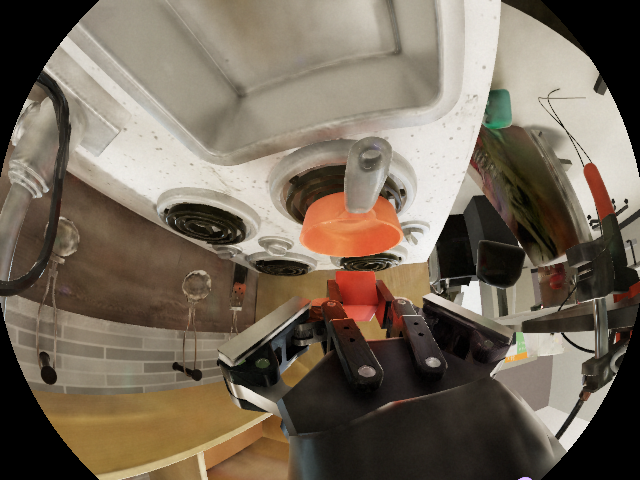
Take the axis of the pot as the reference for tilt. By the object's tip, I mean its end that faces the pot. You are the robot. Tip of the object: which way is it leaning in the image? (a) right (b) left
b
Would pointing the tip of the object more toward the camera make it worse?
No
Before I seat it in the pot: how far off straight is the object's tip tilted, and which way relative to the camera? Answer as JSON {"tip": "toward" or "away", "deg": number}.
{"tip": "away", "deg": 22}
